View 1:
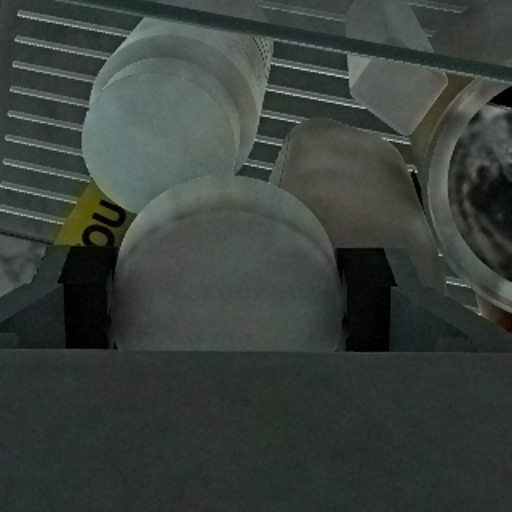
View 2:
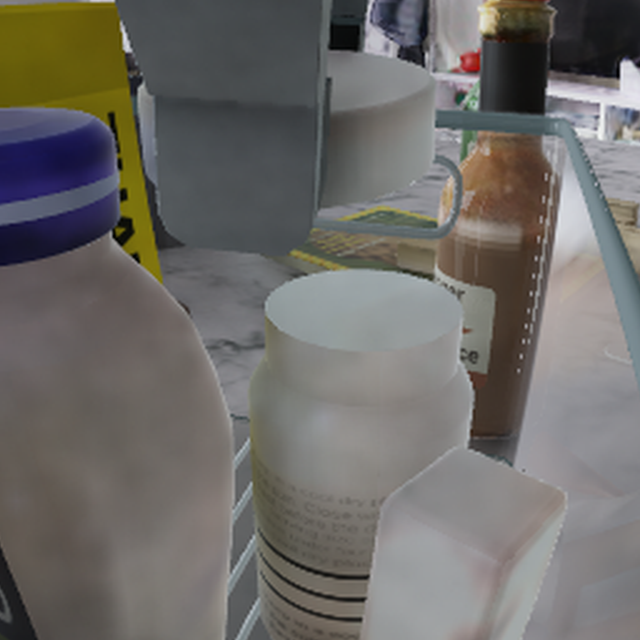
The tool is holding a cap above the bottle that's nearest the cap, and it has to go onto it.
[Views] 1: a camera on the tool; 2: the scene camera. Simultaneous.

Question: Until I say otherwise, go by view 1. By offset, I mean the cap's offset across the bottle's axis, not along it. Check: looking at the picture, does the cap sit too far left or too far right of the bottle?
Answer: Too far right
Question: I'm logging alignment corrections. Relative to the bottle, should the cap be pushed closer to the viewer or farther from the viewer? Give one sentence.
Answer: It should be pushed closer to the viewer.
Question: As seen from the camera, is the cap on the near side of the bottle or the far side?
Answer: far
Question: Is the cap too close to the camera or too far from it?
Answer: Too far
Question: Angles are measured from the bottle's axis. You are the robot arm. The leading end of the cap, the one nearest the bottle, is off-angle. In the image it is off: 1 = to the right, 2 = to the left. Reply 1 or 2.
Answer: 2
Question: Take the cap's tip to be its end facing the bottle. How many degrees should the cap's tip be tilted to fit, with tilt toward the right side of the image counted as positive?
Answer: 7°
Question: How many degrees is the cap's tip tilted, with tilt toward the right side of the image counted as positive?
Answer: -7°
